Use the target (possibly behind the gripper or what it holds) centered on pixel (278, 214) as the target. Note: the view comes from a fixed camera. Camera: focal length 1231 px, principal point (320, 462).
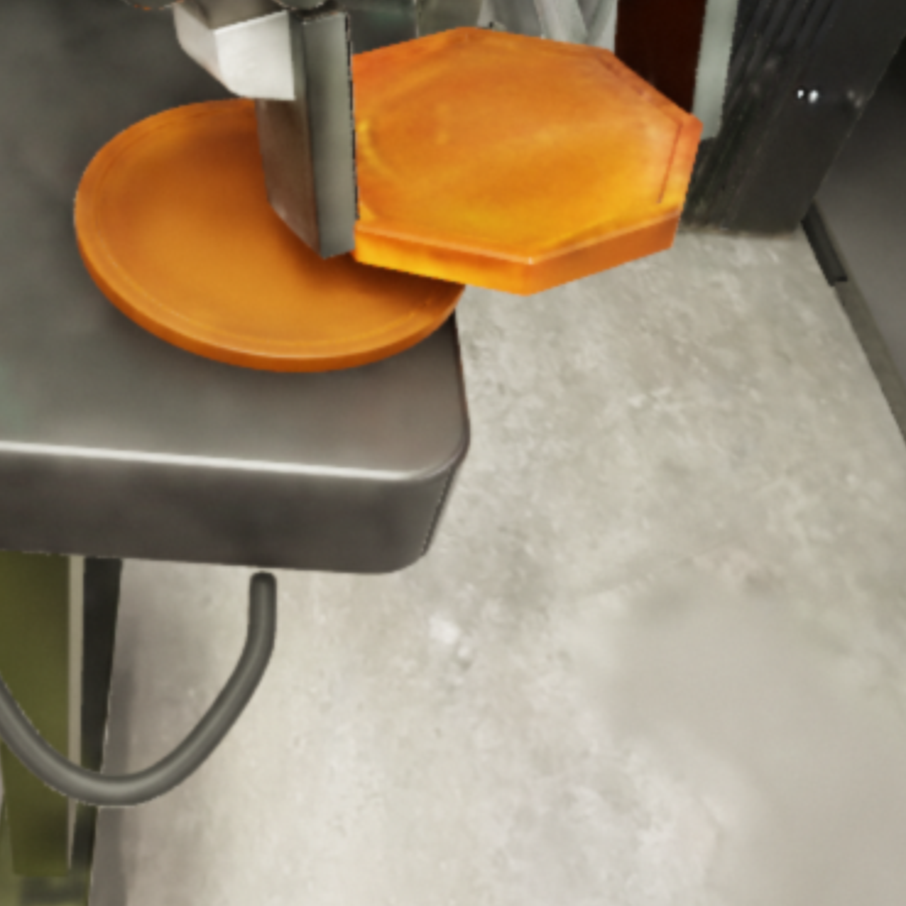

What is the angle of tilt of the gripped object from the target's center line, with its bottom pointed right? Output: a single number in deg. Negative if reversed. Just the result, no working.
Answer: 9
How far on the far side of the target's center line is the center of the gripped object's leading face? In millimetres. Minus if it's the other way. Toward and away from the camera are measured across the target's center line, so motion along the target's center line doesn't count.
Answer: 13
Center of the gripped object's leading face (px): (490, 166)
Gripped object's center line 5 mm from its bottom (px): (493, 140)
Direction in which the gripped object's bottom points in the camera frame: [0.01, 0.66, 0.75]
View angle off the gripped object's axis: 55°
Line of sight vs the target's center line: 52°
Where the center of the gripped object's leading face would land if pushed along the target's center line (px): (476, 212)
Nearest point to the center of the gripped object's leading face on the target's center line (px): (285, 166)
